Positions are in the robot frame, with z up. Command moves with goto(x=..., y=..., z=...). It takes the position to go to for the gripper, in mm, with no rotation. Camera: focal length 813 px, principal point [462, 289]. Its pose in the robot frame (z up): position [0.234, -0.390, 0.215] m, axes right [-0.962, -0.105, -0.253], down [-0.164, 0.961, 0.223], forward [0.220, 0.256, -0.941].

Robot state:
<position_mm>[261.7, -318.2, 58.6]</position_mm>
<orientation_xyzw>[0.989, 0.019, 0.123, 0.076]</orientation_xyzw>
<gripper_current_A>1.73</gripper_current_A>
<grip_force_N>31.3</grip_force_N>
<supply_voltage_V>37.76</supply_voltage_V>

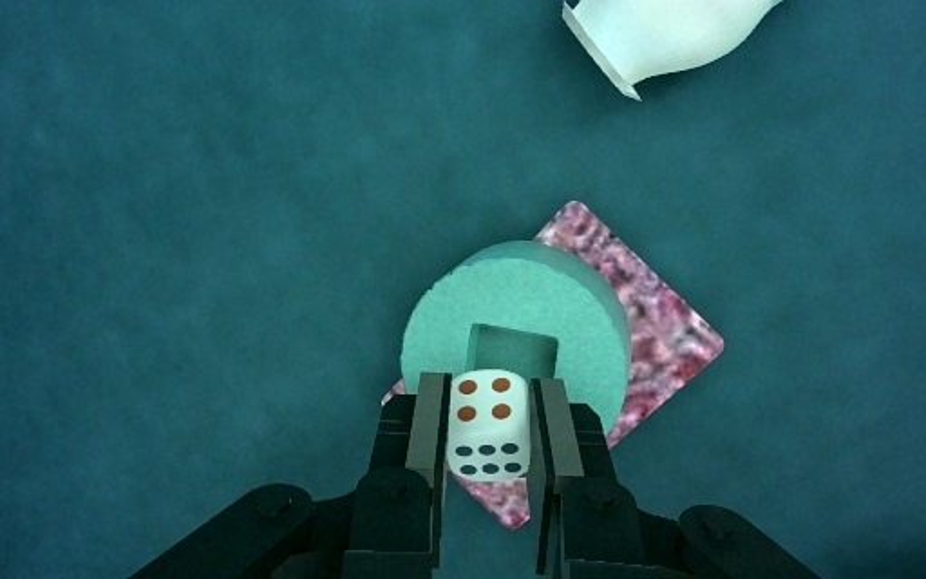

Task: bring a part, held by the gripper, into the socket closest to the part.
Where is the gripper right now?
[261.7, -318.2, 58.6]

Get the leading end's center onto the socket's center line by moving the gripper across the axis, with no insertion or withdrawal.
goto(x=261.6, y=-315.8, z=58.6)
